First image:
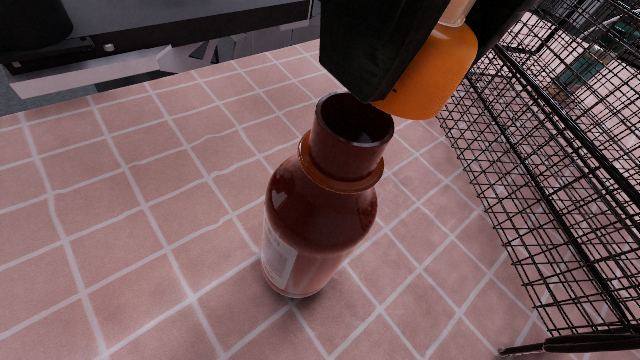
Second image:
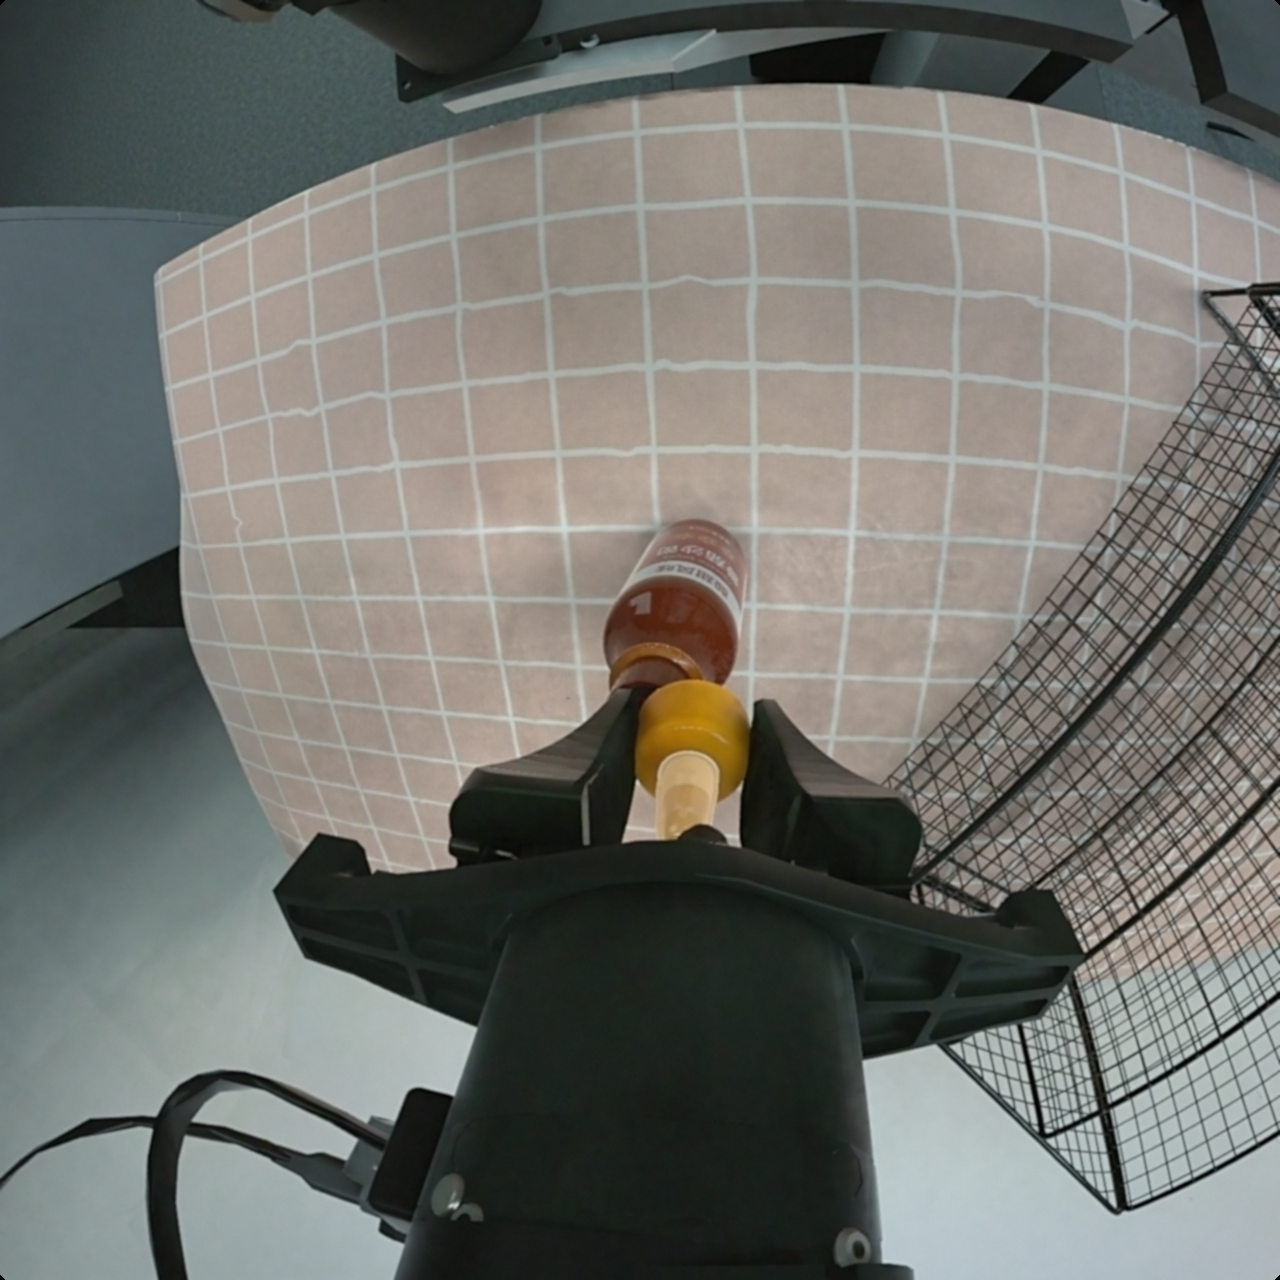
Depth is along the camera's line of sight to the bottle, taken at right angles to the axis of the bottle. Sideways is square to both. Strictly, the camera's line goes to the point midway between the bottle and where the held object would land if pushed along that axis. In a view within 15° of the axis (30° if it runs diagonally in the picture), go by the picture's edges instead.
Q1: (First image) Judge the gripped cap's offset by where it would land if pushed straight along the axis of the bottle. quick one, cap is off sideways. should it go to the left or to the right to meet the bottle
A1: to the left

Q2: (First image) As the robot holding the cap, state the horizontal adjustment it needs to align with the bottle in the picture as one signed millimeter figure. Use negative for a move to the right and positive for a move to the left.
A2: +6.8 mm

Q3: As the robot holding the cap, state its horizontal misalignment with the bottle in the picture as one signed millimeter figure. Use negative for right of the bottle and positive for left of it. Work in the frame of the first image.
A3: -6.8 mm

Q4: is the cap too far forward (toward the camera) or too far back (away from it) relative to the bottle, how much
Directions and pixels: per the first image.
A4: too far back, 13.7 mm

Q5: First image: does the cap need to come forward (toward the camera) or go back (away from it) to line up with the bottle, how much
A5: forward, 13.7 mm

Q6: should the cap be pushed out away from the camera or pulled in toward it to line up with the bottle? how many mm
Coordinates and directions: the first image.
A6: pulled in toward the camera, 13.7 mm

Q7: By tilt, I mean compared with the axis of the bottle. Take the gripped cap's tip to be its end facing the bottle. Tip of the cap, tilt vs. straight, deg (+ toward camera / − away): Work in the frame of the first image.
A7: 4°

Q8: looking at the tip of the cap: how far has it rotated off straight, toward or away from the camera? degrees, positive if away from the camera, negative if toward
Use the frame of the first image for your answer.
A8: -4°

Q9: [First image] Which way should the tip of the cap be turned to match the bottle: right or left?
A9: Right

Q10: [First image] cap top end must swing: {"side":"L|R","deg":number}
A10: {"side":"L","deg":3}
